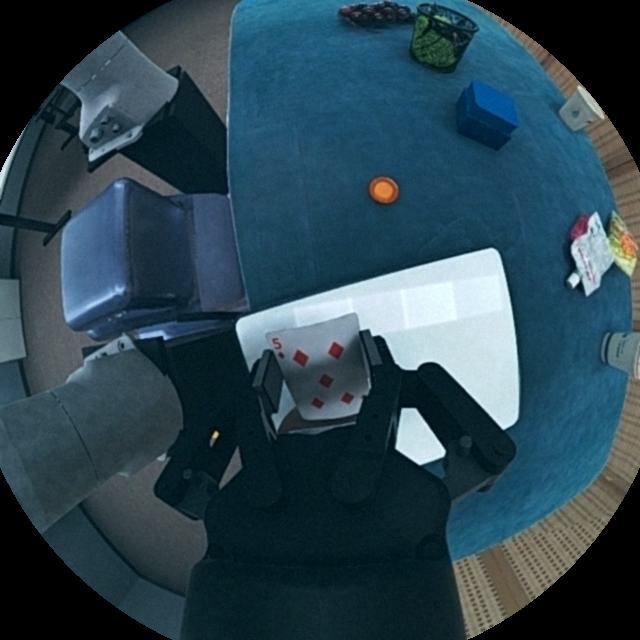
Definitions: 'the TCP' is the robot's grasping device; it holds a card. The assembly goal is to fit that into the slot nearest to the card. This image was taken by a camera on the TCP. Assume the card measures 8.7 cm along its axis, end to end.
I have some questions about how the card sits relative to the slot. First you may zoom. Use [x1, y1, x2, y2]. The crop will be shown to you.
[270, 300, 450, 480]
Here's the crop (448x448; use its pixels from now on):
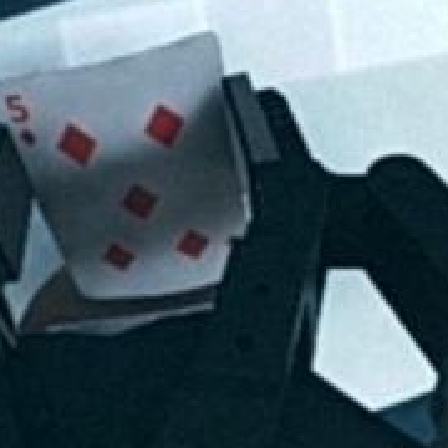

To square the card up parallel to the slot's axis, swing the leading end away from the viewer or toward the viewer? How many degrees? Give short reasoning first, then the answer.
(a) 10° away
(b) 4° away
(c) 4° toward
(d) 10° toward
If it were straight, the card would be seen about 41° from end-on
It's seen about 37° from end-on
Its rear end leans 41 - 37 = 4° toward the viewer, so its leading end points away from the viewer
Answer: c

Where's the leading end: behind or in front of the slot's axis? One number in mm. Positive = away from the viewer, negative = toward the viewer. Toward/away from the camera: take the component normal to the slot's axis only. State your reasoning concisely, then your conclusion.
Leading end at (168, 289), slot at (150, 324)
Gap along the axis ≈ 7.6 mm
Pushed straight in, it lands at (172, 304)
Its miss has a component of 13.1 px away from the viewer
Scale that way ≈ 2.36 px/mm
Offset = 13.1 / 2.36 = 5.6 mm
Answer: 5.6
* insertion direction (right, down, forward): [0.23, 0.87, 0.43]
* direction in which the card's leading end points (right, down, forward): [0.22, 0.84, 0.49]
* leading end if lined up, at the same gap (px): (145, 310)
